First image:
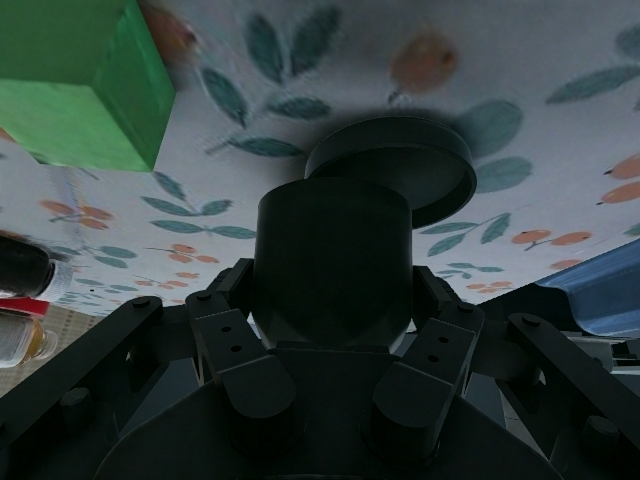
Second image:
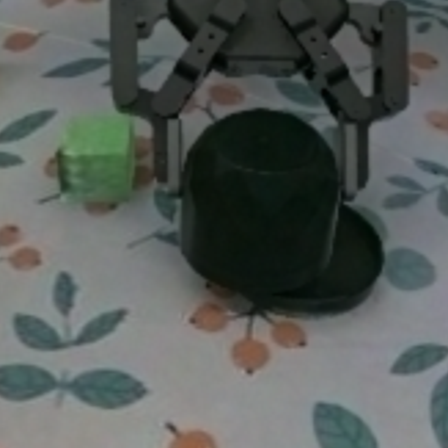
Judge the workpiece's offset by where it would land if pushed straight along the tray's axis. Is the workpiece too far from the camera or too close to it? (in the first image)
Too far from the camera, by 2.7 mm.

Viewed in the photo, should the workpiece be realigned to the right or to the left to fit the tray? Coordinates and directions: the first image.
Right

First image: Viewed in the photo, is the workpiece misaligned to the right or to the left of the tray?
Left

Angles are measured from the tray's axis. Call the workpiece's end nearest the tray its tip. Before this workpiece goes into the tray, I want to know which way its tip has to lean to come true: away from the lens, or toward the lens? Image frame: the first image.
Away from the lens

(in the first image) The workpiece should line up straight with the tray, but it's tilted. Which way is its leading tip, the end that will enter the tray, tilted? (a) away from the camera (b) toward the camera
b
